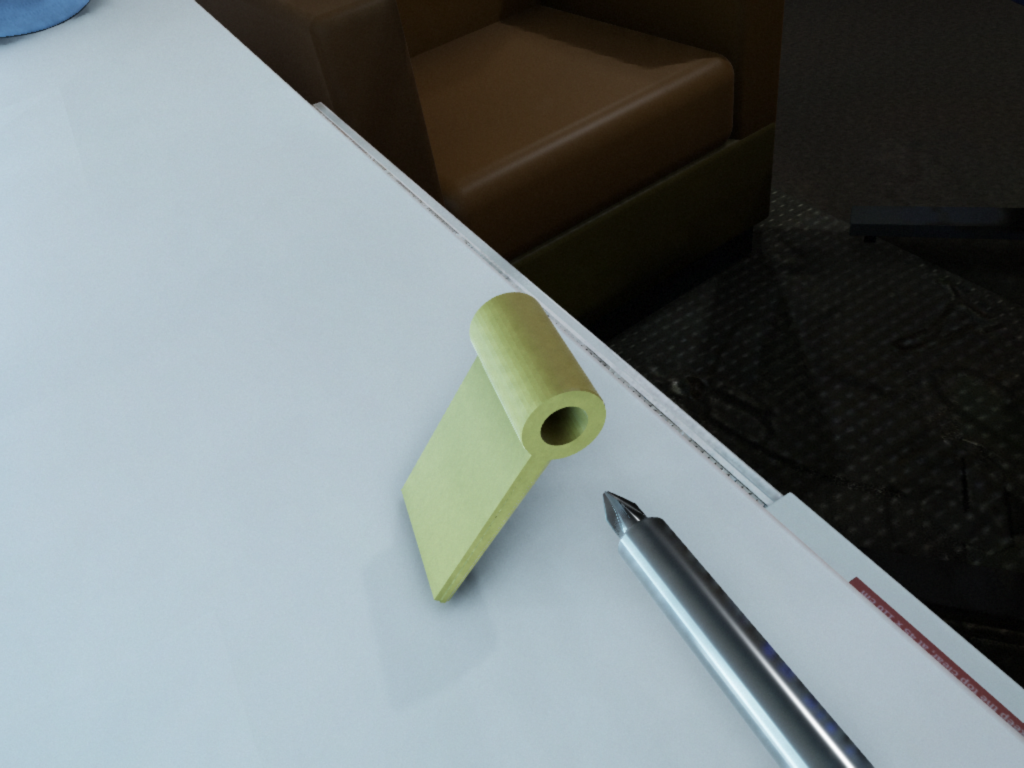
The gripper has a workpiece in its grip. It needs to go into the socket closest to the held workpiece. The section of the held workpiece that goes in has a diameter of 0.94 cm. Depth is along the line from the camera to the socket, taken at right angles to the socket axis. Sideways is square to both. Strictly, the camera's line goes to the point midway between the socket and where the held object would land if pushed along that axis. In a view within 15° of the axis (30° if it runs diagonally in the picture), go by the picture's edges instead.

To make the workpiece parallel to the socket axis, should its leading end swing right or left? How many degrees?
right, 7.4°
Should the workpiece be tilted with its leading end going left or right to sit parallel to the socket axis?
right
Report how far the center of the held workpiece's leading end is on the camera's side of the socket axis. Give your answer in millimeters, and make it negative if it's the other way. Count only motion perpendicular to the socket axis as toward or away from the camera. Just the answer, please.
+0.7
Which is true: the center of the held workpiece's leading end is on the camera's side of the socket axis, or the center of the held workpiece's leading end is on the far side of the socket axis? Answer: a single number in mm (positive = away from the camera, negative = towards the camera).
-0.7
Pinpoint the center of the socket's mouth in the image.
(564, 426)
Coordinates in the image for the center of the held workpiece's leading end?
(605, 492)
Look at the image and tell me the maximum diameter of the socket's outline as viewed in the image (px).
51 px
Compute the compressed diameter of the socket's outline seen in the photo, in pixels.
34 px
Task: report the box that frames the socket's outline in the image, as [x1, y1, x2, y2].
[540, 406, 587, 445]
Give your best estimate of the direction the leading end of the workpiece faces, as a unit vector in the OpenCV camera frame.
[-0.44, -0.55, 0.71]
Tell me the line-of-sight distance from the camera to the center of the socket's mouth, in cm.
14.7 cm
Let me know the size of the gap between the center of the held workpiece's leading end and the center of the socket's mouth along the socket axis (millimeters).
19.1 mm
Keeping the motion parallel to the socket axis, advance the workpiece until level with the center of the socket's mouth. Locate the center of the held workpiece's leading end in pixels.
(565, 423)
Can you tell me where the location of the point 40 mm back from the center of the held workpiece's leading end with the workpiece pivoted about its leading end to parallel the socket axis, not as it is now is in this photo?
(724, 699)
